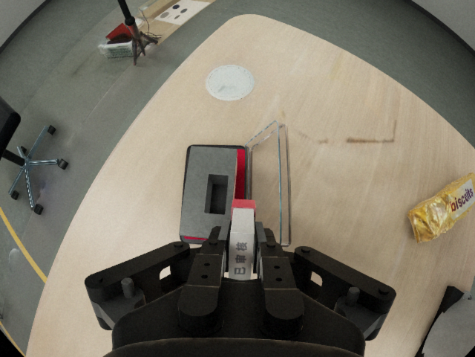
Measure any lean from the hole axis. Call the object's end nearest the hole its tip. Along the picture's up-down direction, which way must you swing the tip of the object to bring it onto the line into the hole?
Downward

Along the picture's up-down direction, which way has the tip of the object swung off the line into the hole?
Upward

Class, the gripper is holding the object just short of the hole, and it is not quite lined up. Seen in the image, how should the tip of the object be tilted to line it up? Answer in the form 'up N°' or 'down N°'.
down 26.1°

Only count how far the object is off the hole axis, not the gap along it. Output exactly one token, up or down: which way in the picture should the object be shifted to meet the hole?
up

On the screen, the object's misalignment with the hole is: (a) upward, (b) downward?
(b) downward

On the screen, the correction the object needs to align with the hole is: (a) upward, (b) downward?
(a) upward

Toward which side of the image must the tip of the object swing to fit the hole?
Left

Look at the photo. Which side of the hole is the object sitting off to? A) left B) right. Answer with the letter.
B

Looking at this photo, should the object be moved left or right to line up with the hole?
It should be moved left.
